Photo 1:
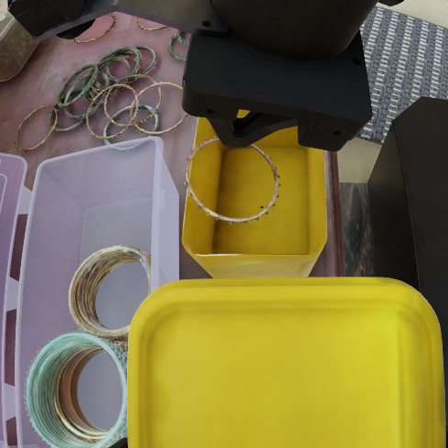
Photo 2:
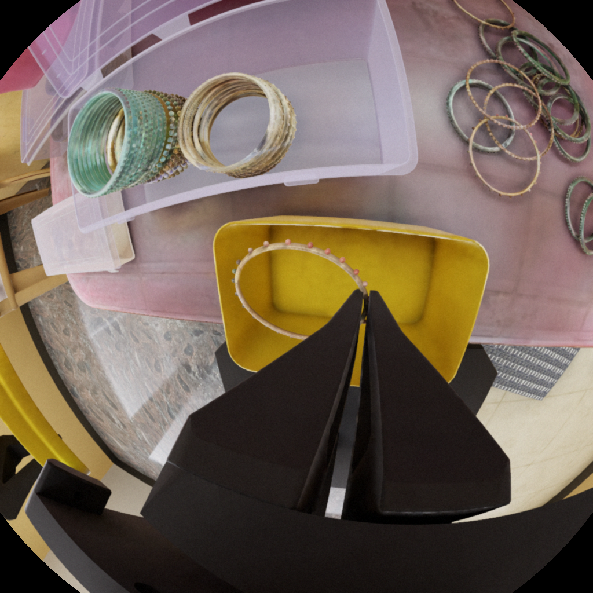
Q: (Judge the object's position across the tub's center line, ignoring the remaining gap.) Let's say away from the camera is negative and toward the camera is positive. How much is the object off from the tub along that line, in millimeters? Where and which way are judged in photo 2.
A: +8.4 mm
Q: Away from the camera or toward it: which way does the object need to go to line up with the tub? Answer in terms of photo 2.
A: away
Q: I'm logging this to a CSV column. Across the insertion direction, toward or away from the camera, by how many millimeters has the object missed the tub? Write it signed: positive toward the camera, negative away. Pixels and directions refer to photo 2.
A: 8.4
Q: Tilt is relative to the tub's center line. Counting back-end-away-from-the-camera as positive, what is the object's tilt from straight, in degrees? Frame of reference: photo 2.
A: 23.7 degrees
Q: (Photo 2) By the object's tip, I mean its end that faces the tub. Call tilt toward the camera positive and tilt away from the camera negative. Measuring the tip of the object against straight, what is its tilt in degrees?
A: +23.7°
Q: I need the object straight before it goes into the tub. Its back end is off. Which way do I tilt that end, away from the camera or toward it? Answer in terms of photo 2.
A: Toward the camera.
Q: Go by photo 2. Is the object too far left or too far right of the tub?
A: left
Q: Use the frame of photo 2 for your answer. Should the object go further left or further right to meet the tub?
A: right
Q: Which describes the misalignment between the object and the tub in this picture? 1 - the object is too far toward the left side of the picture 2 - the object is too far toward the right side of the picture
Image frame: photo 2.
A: 1
